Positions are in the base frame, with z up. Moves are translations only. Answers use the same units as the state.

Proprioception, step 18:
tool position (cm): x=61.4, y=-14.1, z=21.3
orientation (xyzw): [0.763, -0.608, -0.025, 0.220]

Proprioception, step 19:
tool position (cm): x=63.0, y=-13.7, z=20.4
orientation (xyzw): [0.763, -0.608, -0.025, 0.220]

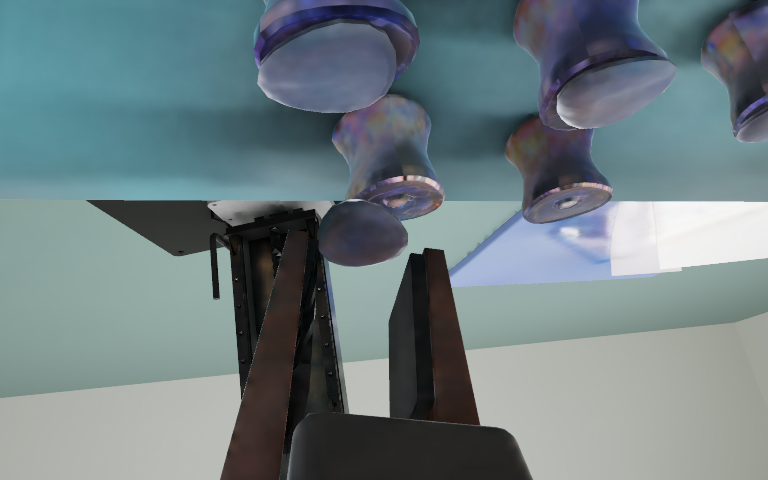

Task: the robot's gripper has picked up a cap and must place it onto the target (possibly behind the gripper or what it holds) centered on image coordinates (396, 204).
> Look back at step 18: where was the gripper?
x=61.4, y=-14.1, z=21.3
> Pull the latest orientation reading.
[0.763, -0.608, -0.025, 0.220]
